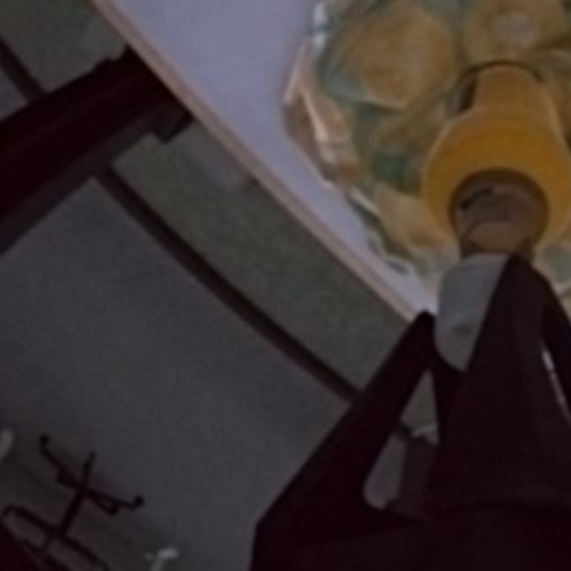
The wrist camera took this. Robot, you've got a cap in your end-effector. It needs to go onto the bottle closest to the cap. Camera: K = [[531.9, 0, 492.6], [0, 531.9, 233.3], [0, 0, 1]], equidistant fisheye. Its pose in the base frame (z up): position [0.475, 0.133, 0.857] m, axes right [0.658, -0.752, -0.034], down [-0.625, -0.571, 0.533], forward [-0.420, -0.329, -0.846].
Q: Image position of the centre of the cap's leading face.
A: (493, 293)

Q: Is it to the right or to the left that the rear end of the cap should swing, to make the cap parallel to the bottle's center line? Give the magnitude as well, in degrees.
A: 1° left

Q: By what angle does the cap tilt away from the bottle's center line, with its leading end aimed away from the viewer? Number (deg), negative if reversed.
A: -8

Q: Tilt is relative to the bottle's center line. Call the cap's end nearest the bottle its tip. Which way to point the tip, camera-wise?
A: Away from the camera.

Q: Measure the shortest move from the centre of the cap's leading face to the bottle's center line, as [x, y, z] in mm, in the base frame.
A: [0.5, -0.1, 0.0]

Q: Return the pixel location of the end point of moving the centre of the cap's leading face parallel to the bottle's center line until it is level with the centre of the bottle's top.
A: (495, 251)

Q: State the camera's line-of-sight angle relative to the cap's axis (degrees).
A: 47

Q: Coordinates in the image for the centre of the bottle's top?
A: (496, 250)

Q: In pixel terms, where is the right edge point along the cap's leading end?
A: (547, 295)

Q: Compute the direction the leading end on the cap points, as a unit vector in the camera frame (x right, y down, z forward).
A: [0.03, -0.65, 0.76]

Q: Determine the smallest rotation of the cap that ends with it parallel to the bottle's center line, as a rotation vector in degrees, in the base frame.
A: [-6, 6, 0]

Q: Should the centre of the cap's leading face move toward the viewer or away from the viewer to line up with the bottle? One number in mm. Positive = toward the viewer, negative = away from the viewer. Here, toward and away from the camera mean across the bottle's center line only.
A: +0.3

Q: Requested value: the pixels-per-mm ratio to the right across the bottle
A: 3.2

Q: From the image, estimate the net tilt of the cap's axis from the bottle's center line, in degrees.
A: 8
